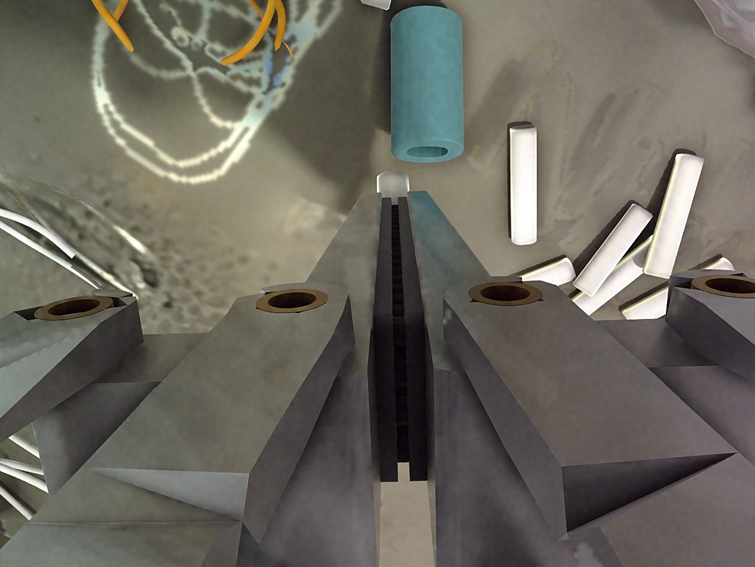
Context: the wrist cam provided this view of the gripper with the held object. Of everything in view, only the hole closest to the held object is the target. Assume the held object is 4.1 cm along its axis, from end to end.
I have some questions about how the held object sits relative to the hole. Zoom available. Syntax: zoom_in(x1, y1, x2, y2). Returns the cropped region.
zoom_in(300, 90, 510, 300)
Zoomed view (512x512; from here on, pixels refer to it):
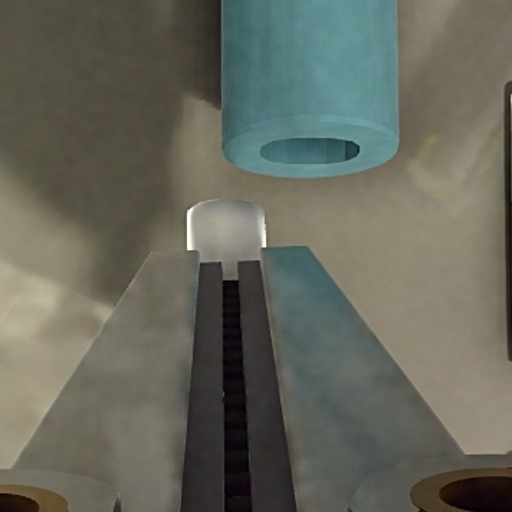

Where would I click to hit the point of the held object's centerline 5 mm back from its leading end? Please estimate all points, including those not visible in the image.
x=227, y=255

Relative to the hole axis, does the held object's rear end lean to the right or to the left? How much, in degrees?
2° right

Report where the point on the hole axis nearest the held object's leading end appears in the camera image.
x=310, y=223

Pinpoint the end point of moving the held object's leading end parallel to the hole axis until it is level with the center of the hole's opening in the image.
x=225, y=138

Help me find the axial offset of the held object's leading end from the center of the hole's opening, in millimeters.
7.6

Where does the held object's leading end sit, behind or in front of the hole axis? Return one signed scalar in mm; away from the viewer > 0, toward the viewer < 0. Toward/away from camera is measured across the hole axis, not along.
-4.5

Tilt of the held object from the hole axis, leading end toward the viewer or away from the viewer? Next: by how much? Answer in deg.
14° away

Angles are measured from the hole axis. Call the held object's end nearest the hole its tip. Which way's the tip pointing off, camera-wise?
Away from the camera.

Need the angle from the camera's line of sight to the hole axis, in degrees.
72

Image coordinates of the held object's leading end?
x=225, y=212

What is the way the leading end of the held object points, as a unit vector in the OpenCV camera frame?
[-0.03, -0.94, 0.35]

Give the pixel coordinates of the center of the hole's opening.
x=309, y=151
